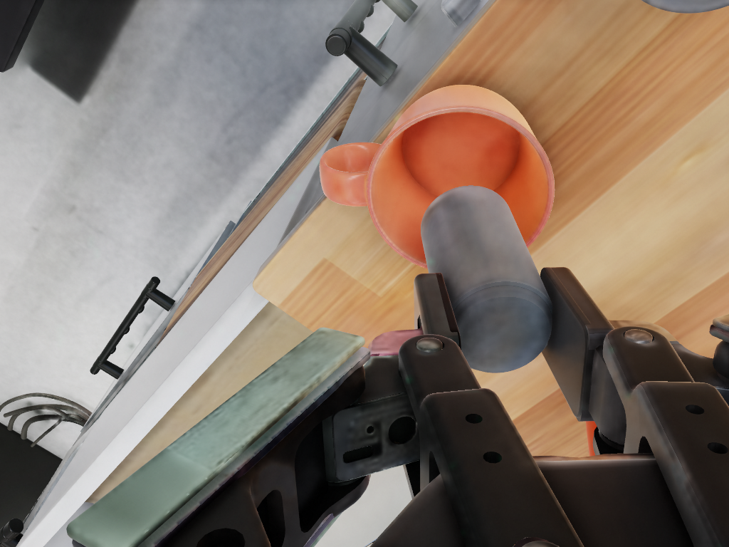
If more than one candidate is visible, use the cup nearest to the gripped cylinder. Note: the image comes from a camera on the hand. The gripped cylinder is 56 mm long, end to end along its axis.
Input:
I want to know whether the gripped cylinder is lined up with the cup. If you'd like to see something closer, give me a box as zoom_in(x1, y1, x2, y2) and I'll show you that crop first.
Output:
zoom_in(270, 50, 700, 480)
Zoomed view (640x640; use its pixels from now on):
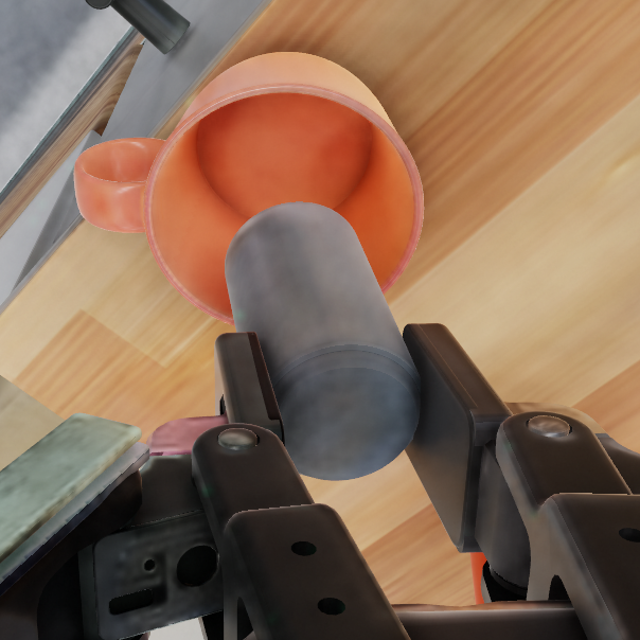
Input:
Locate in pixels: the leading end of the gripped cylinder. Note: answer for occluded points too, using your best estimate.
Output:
(292, 262)
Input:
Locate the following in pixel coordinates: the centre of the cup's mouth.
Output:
(280, 218)
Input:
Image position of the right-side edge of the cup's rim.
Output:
(414, 220)
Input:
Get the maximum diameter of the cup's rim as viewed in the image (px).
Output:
262
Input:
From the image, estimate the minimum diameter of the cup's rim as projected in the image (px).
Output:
232
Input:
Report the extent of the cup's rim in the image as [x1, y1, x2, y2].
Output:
[152, 94, 413, 327]
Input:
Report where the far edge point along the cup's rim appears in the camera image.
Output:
(277, 327)
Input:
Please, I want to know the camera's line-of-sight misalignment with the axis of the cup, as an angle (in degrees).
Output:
27.0
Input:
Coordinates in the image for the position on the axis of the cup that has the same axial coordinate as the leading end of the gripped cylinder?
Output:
(279, 235)
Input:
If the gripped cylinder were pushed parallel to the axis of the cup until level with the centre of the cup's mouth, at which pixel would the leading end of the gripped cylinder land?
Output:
(292, 245)
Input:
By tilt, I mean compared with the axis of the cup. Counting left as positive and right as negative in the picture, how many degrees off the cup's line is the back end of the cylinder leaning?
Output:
-9.1°
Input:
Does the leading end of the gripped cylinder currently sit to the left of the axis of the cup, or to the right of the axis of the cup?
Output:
Right
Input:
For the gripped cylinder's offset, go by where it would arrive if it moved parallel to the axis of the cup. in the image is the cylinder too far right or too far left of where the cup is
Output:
too far right
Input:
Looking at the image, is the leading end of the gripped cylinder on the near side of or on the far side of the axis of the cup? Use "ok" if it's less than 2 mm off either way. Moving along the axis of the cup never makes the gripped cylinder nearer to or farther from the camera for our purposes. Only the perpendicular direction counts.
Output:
Far side
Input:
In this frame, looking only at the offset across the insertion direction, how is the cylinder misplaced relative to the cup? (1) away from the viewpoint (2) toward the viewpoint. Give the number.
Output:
1
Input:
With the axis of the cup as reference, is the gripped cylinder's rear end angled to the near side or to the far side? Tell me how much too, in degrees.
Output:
1.0° to the near side
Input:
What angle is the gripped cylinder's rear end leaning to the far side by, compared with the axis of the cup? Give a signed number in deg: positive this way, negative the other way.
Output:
-1.0
